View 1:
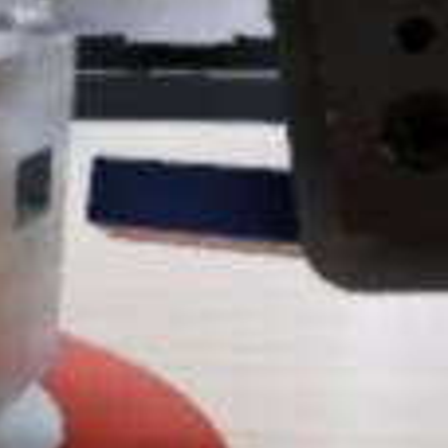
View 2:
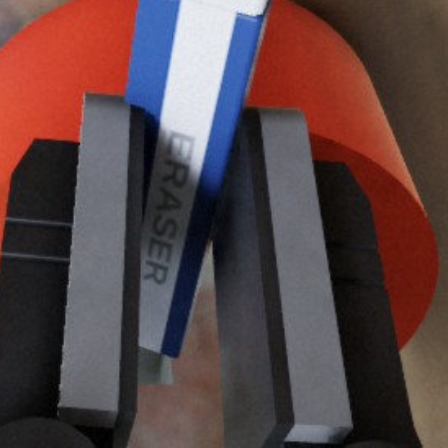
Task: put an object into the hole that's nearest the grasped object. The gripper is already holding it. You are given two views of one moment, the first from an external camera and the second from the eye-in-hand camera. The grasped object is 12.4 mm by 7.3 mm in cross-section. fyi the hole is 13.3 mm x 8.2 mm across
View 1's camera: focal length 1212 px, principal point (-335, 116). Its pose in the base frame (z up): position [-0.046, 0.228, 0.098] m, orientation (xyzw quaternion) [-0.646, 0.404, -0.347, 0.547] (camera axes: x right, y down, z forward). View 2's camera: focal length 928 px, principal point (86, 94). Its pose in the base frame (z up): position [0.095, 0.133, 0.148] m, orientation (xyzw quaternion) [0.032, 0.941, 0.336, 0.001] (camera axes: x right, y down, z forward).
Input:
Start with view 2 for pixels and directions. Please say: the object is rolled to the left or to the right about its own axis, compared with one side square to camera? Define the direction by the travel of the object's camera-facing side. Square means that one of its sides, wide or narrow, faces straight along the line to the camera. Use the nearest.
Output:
left

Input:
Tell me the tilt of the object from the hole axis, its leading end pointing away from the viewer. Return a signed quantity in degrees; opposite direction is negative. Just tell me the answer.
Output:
2

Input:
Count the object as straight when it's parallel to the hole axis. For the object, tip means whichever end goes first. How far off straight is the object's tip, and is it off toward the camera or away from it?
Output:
2°, away from the camera

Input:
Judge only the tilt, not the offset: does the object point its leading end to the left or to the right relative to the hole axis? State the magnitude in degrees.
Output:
0 degrees

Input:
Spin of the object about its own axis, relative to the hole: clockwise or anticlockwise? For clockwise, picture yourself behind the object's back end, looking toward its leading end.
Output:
clockwise

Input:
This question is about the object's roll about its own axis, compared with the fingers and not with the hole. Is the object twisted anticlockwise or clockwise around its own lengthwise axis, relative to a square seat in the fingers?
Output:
clockwise

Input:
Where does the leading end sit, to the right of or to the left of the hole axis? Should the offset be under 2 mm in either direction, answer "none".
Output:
none

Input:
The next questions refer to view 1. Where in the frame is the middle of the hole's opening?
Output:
(33, 186)

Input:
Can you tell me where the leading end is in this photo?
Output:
(100, 197)

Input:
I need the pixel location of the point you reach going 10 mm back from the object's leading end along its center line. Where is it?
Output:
(198, 206)

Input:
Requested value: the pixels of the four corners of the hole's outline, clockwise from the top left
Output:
(17, 160), (53, 143), (49, 210), (13, 233)

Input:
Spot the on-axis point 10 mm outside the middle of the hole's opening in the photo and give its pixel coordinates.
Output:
(124, 198)

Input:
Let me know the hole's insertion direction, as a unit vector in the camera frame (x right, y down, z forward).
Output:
[-0.83, -0.09, 0.55]

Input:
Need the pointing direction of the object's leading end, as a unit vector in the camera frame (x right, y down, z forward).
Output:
[-0.83, -0.06, 0.55]

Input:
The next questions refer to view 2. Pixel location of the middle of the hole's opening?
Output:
(125, 358)

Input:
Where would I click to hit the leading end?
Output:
(142, 325)

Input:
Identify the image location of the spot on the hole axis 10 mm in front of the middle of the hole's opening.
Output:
(133, 315)

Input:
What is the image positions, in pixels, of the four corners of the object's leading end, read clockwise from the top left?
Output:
(109, 291), (191, 320), (177, 361), (92, 331)

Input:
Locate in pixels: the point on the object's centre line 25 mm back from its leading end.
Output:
(165, 205)

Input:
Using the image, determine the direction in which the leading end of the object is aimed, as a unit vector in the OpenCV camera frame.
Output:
[-0.07, 0.75, 0.66]

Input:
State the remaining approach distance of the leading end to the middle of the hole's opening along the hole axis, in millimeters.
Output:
7.8 mm

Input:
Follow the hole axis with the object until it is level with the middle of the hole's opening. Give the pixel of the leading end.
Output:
(136, 358)

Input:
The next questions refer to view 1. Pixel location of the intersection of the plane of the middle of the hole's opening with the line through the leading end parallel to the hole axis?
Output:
(29, 188)
